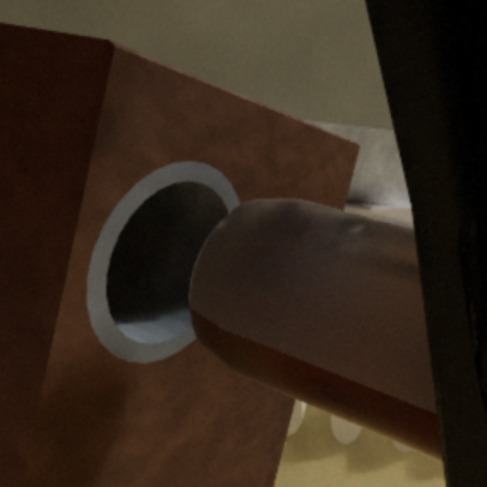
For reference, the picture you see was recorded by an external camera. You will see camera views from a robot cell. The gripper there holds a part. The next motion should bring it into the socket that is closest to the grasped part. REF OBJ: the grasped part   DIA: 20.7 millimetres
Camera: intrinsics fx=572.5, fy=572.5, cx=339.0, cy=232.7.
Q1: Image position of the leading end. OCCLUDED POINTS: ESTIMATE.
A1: (232, 271)
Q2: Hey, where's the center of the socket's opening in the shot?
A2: (176, 263)
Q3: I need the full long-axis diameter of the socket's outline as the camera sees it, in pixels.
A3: 171 px
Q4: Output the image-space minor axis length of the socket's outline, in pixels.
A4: 113 px
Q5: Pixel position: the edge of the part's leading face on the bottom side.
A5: (204, 345)
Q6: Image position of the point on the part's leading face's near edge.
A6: (188, 254)
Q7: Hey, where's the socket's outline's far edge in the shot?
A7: (223, 280)
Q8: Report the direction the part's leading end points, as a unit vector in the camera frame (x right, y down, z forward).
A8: [-0.88, -0.25, 0.40]
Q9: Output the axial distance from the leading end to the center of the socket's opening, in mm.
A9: 9.7 mm
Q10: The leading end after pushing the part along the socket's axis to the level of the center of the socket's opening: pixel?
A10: (172, 249)
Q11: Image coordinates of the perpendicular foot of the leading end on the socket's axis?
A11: (235, 286)
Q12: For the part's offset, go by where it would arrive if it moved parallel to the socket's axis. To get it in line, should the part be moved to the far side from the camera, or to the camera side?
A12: To the far side from the camera, 1.7 mm.
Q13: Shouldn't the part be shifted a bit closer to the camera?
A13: No
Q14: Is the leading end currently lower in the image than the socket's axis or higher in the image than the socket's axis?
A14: higher
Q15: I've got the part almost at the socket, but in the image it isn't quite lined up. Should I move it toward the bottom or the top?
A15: bottom
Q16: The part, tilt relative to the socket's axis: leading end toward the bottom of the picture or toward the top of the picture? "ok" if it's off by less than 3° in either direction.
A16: ok
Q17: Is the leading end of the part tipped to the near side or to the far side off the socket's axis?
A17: near side
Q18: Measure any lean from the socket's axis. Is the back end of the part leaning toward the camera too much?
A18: No
